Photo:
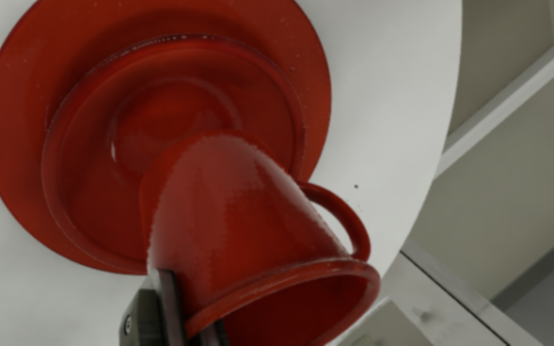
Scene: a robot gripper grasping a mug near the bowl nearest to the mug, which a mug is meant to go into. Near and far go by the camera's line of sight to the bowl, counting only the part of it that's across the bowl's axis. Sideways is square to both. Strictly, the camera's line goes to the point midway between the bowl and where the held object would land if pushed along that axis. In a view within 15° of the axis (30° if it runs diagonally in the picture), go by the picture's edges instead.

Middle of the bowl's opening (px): [190, 170]
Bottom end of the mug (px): [208, 181]
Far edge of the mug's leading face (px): [225, 216]
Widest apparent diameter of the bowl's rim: 248 px
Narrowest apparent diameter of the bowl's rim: 208 px
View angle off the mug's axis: 50 degrees
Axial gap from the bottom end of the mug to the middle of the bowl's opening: 17 mm
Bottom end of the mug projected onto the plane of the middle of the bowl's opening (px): [200, 167]
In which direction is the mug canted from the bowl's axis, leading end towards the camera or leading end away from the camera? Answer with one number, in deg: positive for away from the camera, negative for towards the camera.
-13
